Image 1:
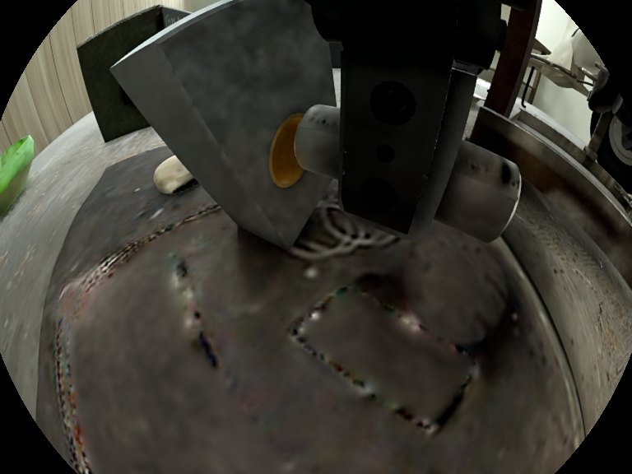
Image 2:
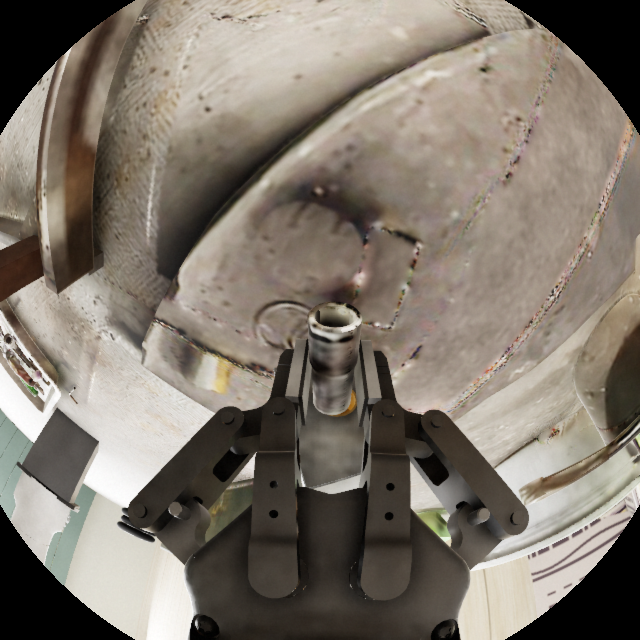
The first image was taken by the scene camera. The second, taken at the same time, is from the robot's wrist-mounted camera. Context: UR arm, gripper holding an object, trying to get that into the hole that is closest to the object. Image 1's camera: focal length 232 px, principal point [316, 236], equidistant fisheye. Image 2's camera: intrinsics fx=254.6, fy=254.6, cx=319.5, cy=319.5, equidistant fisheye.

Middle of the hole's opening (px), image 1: [293, 151]
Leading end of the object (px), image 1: [311, 136]
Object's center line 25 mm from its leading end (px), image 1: [390, 158]
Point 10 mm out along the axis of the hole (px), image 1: [321, 158]
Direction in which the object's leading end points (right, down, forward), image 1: [-0.86, -0.38, 0.34]
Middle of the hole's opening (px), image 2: [336, 399]
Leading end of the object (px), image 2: [331, 401]
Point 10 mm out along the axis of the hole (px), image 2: [337, 388]
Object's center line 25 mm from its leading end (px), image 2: [332, 370]
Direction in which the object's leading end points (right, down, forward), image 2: [0.01, 0.82, 0.57]
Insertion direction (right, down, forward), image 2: [0.02, 0.84, 0.55]
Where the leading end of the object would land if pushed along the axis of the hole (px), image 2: [331, 406]
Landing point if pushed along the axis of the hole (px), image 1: [298, 133]
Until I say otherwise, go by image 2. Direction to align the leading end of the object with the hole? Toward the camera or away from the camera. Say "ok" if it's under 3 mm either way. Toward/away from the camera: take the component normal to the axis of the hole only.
Away
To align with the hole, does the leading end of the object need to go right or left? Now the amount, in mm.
2.9 mm right
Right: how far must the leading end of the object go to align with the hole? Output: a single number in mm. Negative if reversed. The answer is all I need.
2.9
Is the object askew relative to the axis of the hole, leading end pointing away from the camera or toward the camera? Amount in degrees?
1° away
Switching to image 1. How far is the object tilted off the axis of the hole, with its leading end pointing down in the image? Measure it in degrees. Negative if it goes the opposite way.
1
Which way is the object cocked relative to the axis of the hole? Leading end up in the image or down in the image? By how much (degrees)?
1° down
